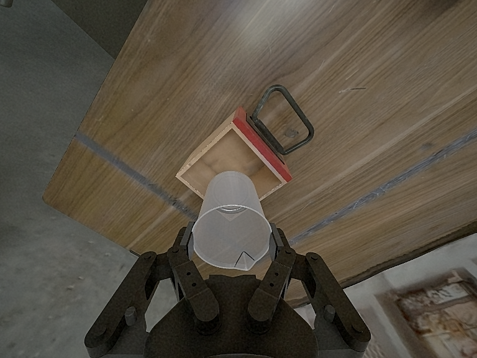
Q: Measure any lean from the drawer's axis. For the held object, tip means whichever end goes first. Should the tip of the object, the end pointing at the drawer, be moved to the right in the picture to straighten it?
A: Yes
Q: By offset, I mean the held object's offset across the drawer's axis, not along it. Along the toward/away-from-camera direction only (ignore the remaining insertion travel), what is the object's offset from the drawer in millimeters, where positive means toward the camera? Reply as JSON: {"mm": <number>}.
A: {"mm": -15.1}
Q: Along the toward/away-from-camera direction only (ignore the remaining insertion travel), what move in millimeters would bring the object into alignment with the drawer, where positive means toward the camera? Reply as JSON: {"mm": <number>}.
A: {"mm": 15.1}
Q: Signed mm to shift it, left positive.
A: 2.5 mm
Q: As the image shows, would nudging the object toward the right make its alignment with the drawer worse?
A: Yes
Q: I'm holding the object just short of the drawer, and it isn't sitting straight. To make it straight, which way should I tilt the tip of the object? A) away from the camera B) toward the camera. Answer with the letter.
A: B
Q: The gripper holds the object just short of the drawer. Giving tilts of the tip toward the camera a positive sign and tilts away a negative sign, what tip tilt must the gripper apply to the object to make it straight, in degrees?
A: +7°
